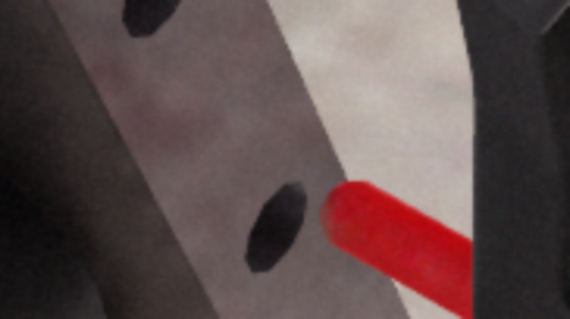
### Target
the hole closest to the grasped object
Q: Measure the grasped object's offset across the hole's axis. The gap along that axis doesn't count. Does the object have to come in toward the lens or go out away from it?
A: out

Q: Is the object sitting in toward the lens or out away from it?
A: in

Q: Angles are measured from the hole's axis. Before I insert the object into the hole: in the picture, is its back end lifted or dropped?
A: Dropped

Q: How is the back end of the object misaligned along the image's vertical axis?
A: Tilted down

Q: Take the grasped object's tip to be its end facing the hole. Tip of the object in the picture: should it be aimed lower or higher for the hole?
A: lower

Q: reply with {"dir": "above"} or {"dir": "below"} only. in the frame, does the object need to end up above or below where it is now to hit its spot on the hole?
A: {"dir": "below"}

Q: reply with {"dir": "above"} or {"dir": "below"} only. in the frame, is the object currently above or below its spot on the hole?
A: {"dir": "above"}
